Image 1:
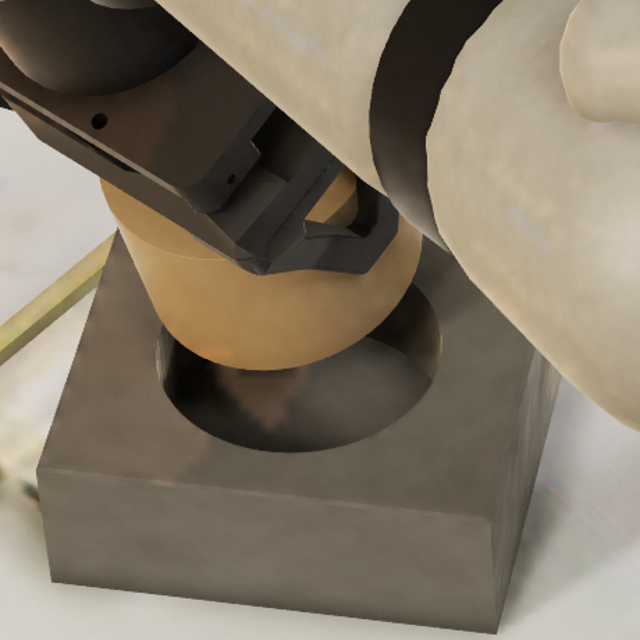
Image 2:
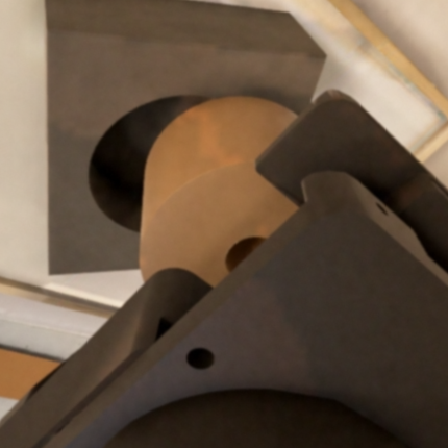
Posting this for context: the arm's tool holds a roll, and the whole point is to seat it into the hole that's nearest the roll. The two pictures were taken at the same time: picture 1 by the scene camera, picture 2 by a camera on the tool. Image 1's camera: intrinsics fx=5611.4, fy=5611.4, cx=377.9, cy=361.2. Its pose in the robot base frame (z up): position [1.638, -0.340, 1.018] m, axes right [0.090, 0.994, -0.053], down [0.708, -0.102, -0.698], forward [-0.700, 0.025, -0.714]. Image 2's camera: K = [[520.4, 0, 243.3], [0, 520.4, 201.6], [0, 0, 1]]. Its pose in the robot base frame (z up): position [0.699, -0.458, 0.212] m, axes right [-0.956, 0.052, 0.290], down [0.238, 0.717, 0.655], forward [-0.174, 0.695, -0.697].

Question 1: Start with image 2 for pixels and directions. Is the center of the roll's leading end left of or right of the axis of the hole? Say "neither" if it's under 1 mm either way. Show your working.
Leading end at (235, 180), hole at (179, 172)
Gap along the axis ≈ 13.2 mm
Pushed straight in, it lands at (226, 159)
Its miss has a component of 48.2 px right
Scale that way ≈ 2.52 px/mm
Offset = 48.2 / 2.52 = 19.1 mm
=> right
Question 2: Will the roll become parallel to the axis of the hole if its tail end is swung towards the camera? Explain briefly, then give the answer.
Leading end at (235, 180)
30 mm back along its center line: (245, 225)
If it were straight, that would be at (260, 235)
The difference has a component of 12.2 px towards the camera
At about 1.95 px/mm, that's 12.2 / 1.95 = 6.3 mm
Its tail end leans asin(6.3 / 30) = 12° that way, so its leading end points away from the camera
=> no
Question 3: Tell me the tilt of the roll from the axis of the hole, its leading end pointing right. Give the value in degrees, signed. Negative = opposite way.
7
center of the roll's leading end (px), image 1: (285, 254)
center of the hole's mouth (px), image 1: (299, 348)
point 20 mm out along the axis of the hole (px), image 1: (293, 290)
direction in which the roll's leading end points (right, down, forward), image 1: [0.22, 0.55, 0.81]
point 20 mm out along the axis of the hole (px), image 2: (190, 206)
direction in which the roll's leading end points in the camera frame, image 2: [-0.13, -0.54, 0.83]
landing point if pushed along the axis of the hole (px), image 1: (289, 293)
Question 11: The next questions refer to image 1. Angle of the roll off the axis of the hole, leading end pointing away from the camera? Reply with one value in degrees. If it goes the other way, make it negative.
9
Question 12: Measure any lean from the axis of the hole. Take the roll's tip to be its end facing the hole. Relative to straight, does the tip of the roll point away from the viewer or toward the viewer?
away
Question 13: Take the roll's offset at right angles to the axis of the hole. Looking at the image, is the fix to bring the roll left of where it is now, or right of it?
The fix is to bring it right.
